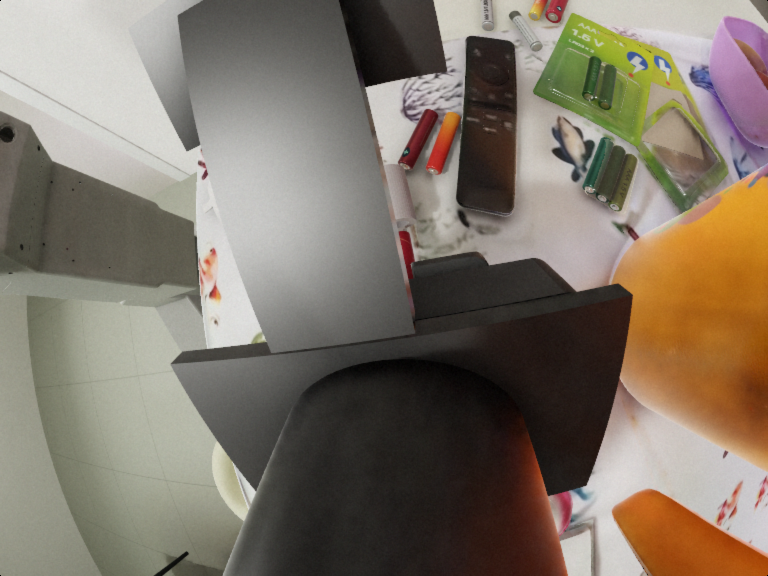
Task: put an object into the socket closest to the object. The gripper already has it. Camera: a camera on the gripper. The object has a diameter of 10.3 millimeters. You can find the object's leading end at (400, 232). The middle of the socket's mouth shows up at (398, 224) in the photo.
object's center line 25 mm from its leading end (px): (408, 277)
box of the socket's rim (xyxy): [387, 220, 408, 228]
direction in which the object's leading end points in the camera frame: [-0.15, -0.96, 0.24]
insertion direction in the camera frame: [-0.20, -0.97, 0.12]
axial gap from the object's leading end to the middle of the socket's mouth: 4.6 mm
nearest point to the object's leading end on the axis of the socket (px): (400, 232)
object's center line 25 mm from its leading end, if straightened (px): (410, 278)
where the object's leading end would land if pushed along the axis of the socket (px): (398, 224)
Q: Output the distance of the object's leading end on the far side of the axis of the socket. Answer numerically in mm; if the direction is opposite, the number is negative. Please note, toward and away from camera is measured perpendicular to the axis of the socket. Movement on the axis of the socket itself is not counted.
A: -0.4
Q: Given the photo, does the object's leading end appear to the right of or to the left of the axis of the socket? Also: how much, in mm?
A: left, 0.1 mm
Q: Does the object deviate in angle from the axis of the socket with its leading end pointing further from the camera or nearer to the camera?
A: further
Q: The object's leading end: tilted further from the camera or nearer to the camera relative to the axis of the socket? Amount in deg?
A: further, 7°
